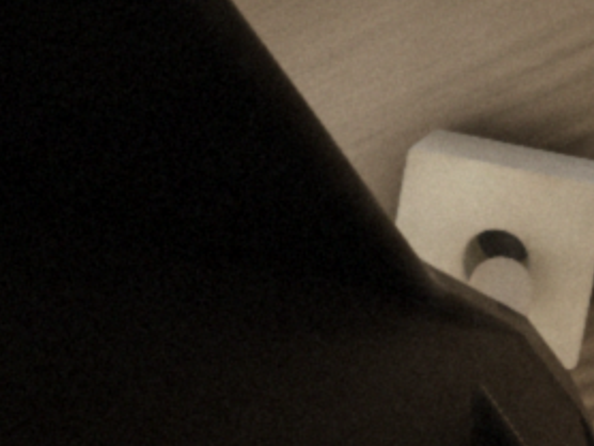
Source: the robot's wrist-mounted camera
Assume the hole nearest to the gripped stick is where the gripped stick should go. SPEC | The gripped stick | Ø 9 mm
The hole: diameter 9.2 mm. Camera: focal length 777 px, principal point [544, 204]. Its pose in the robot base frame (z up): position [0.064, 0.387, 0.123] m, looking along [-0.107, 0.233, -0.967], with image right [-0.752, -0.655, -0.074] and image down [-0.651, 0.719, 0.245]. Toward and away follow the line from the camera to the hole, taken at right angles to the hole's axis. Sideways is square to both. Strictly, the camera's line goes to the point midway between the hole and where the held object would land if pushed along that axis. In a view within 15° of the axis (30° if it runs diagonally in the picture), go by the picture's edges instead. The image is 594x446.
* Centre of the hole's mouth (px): [495, 262]
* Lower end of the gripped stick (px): [501, 286]
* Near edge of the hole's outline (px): [507, 232]
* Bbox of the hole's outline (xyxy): [462, 230, 528, 293]
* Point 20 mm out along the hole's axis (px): [472, 315]
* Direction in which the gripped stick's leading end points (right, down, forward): [0.05, -0.26, 0.97]
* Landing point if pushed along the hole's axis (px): [503, 280]

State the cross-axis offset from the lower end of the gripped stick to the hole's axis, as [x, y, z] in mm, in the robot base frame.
[2.7, -1.3, 0.0]

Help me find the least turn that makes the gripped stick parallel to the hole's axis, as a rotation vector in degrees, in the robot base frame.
[0, 1, 0]

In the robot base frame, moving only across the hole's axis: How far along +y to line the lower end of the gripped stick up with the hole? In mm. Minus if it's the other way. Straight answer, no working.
-1

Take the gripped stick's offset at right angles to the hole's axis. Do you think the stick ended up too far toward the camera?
No

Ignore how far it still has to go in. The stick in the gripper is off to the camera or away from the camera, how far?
Away from the camera, 2 mm.
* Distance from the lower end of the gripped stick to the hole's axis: 3 mm
